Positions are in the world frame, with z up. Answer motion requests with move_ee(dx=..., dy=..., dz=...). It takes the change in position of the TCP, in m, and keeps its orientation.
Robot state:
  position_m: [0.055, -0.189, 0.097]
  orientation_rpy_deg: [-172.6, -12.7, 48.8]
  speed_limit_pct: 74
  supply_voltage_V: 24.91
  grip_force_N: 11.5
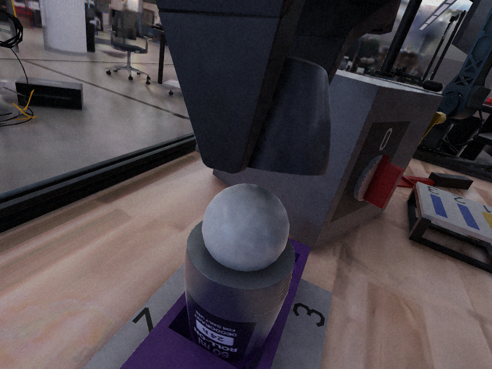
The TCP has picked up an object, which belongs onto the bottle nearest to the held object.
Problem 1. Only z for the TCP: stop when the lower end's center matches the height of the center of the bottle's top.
move_ee(dx=0.000, dy=0.000, dz=-0.012)
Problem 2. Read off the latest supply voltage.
24.91 V
